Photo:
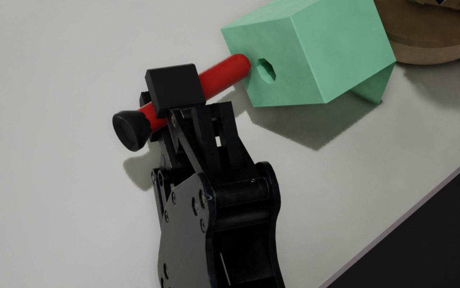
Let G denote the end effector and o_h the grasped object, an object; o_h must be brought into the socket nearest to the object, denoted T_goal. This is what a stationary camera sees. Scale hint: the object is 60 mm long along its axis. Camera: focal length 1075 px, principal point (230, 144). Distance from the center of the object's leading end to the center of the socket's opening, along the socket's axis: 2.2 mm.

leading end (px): (245, 62)
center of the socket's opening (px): (266, 71)
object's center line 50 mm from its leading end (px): (146, 120)
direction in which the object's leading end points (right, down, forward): [0.75, -0.47, 0.46]
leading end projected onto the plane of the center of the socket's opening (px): (249, 59)
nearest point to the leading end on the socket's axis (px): (262, 73)
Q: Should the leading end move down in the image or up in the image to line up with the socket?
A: down
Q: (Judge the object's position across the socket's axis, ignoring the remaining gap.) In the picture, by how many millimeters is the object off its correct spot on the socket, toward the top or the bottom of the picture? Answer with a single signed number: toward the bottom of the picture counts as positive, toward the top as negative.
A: -7 mm
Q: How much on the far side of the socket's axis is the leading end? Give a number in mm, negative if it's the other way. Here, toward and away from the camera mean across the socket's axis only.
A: 7
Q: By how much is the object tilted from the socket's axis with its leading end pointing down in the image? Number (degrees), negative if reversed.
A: -1
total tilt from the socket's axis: 1°
